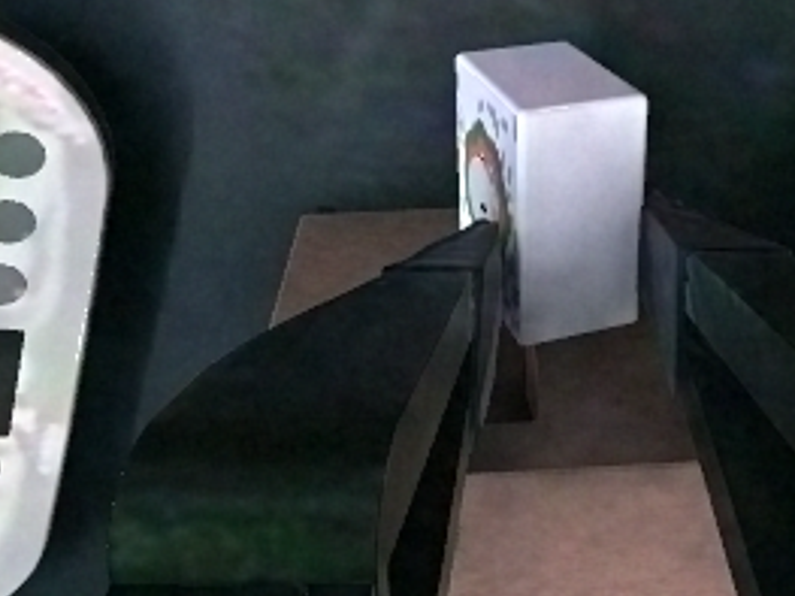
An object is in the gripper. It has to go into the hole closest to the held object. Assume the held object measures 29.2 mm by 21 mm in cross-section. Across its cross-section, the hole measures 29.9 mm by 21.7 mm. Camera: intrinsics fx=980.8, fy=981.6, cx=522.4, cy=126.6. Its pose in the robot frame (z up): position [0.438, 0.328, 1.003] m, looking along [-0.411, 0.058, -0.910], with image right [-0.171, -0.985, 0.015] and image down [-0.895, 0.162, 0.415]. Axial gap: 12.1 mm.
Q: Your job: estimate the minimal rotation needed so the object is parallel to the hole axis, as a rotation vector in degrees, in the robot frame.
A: [0, -3, 1]
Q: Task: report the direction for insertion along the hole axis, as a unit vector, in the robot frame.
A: [-0.99, 0.16, 0.00]
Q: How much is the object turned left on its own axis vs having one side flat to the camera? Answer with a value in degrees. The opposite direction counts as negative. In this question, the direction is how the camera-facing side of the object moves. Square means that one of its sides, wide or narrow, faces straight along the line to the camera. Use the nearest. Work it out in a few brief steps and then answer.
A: Across its leading end, its midline runs from (487, 300) to (599, 277)
Square to the camera, that would run from (484, 288) to (605, 289)
So it's rolled about 22° right
So: -22
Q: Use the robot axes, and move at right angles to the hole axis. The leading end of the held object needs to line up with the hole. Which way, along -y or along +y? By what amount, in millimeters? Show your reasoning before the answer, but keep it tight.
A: Move right ≈ -12.4 mm, along [-0.16, -0.99, -0.01]
Move farther from the camera ≈ -2.3 mm, along [0.00, 0.01, -1.00]
y: -12.4 × -0.99 + -2.3 × 0.01 = 12.3 mm
So: 12.3 mm +y
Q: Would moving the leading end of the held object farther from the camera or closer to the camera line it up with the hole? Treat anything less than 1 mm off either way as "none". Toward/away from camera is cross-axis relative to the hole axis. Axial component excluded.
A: closer
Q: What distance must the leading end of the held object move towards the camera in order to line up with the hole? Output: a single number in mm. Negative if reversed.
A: 2.3
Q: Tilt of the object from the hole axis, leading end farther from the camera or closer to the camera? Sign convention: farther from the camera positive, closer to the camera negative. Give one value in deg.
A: -3
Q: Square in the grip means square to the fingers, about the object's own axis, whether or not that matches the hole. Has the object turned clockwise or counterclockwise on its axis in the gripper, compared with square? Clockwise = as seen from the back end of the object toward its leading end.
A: counterclockwise
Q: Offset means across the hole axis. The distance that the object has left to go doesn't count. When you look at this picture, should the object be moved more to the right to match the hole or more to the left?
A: left
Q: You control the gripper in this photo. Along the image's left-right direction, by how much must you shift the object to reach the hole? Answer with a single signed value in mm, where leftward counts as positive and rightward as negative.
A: +12.4 mm
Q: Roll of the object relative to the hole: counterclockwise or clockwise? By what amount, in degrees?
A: 17° counterclockwise
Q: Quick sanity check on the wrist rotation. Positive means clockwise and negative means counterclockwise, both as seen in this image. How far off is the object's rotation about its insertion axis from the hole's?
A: -17°
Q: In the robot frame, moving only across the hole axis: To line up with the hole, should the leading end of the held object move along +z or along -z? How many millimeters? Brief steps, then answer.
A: Move right ≈ -12.4 mm, along [-0.16, -0.99, -0.01]
Move farther from the camera ≈ -2.3 mm, along [0.00, 0.01, -1.00]
z: -12.4 × -0.01 + -2.3 × -1.0 = 2.4 mm
So: 2.4 mm +z
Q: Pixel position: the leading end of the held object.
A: (544, 289)
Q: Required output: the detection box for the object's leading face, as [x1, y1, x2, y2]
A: [459, 238, 640, 350]
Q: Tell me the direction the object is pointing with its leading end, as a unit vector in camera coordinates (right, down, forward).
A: [0.00, 0.93, 0.37]
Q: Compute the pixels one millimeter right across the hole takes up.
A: 6.1
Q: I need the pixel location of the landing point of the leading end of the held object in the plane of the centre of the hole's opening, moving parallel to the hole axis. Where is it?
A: (545, 350)
